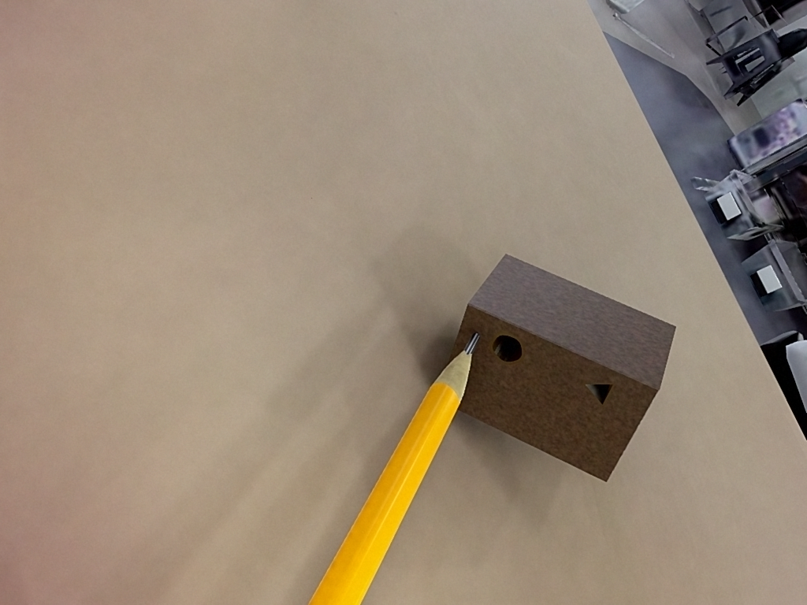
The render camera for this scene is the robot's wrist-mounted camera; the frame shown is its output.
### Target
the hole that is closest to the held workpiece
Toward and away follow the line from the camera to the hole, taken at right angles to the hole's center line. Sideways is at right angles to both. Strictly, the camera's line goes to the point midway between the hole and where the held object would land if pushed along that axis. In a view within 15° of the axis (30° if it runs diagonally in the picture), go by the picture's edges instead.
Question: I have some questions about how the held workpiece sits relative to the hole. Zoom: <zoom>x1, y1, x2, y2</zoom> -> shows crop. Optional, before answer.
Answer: <zoom>410, 280, 540, 410</zoom>
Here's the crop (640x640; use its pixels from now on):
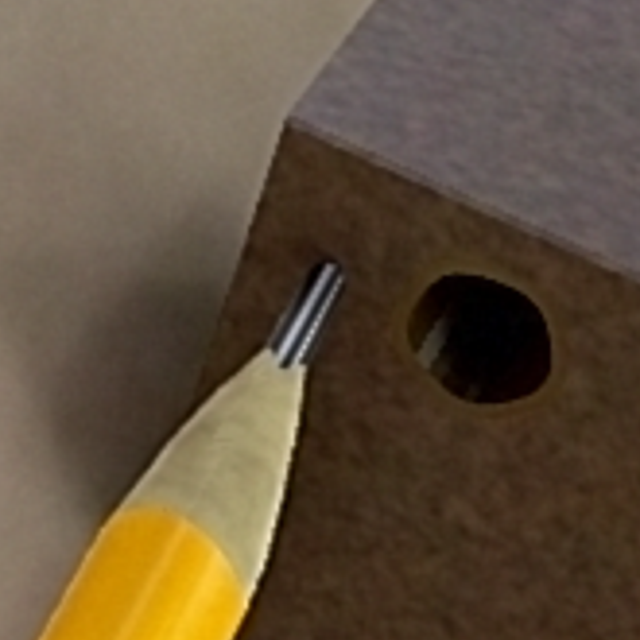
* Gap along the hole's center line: 0 mm
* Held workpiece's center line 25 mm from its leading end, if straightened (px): [138, 549]
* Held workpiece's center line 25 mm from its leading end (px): [173, 569]
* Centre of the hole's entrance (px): [480, 340]
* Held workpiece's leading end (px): [333, 268]
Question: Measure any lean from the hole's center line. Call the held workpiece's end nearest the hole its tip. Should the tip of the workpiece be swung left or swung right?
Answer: It should be swung right.
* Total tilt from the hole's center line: 4°
